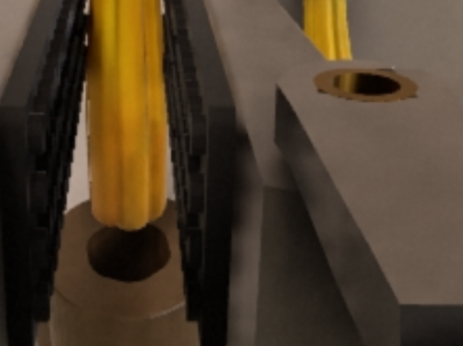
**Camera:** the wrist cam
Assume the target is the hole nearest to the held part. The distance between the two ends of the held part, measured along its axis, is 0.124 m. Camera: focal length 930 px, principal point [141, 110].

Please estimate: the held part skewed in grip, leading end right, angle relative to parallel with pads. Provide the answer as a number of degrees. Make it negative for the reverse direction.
1

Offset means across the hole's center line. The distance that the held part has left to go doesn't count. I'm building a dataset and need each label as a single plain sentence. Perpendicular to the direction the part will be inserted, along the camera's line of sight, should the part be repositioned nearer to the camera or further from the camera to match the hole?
It should be repositioned further from the camera.

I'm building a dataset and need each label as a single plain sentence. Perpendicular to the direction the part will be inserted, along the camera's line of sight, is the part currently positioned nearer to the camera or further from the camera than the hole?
It is positioned nearer to the camera.

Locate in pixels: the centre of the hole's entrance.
[128, 249]

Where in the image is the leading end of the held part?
[127, 210]

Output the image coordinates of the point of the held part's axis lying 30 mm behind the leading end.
[125, 62]

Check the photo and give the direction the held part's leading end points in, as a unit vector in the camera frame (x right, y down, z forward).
[0.00, 0.79, 0.62]

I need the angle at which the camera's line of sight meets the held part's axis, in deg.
46°

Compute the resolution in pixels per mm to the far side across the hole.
4.2

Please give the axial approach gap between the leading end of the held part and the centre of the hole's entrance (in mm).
13.4 mm

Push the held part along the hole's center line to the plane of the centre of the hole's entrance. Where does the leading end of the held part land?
[129, 264]
